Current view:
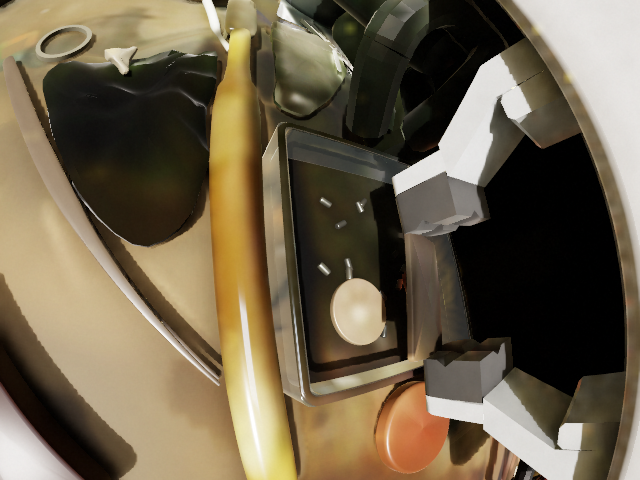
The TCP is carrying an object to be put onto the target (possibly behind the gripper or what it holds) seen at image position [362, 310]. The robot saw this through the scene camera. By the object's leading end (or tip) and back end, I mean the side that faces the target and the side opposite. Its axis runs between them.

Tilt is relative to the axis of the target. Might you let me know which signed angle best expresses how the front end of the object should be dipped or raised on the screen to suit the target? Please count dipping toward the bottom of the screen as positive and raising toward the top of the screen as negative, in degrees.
+6°
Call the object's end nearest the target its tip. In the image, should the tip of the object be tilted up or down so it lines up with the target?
down
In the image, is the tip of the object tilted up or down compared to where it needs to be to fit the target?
up
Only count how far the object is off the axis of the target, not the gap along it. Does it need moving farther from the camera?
No.
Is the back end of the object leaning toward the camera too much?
No
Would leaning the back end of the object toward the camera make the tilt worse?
No
